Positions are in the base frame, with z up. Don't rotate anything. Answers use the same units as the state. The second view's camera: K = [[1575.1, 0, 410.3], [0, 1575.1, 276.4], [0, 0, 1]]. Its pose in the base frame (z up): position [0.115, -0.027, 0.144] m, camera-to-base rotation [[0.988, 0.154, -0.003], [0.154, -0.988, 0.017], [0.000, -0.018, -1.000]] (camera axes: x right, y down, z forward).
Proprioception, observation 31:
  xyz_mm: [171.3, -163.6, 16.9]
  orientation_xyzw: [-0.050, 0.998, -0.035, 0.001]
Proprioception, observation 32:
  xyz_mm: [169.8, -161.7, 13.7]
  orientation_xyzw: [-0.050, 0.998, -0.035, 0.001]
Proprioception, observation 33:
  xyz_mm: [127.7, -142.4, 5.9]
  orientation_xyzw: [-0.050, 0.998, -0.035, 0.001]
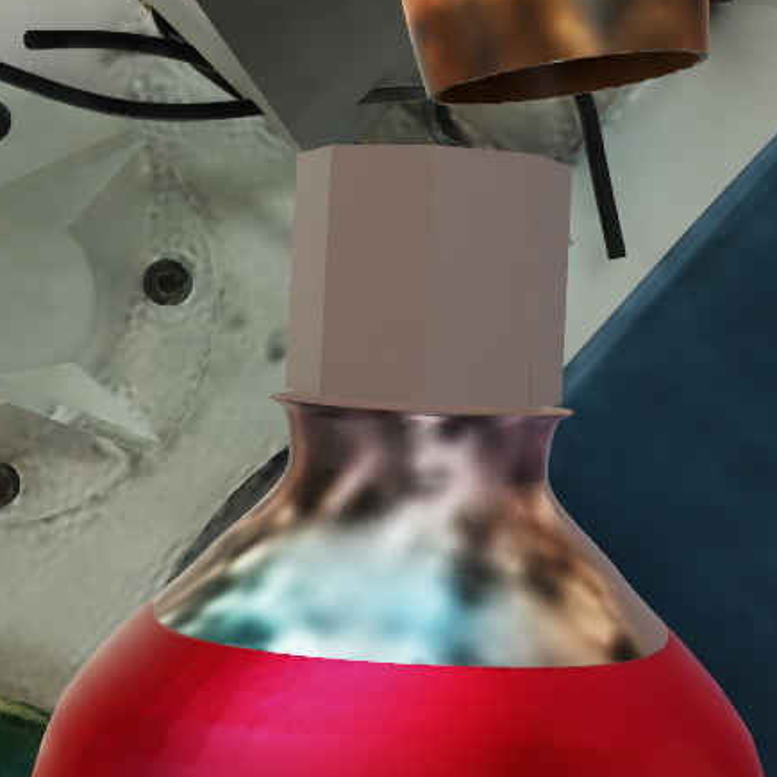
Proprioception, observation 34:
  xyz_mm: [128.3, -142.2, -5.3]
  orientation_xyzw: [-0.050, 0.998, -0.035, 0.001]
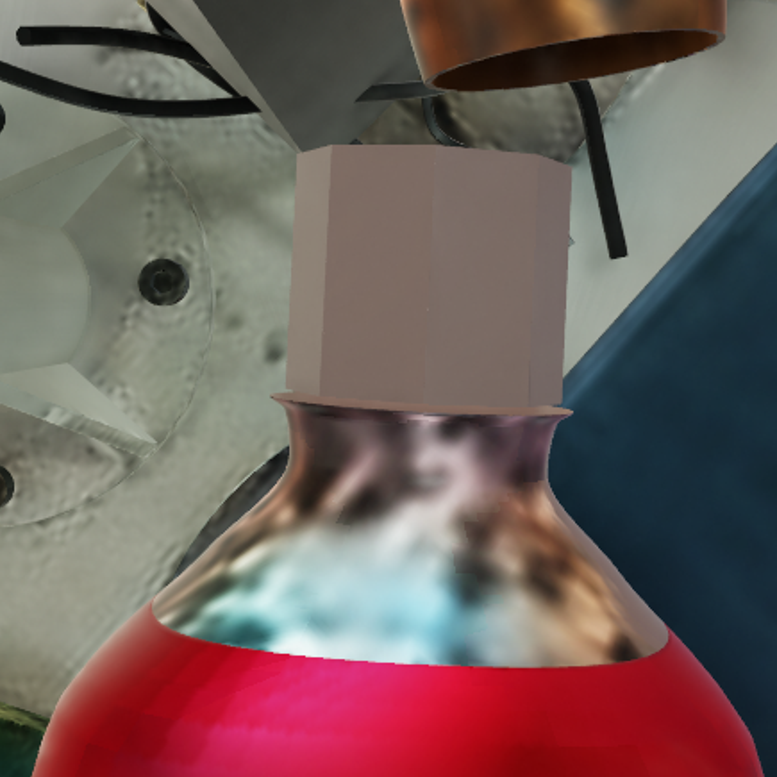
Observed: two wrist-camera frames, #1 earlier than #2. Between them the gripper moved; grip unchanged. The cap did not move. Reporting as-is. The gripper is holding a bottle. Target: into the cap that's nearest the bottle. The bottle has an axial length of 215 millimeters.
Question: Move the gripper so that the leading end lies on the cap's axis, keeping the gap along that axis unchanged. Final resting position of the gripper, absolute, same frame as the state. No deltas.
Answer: [141.5, -138.2, -5.8]
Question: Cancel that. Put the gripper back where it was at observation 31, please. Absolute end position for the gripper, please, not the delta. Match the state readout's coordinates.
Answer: [171.3, -163.6, 16.9]
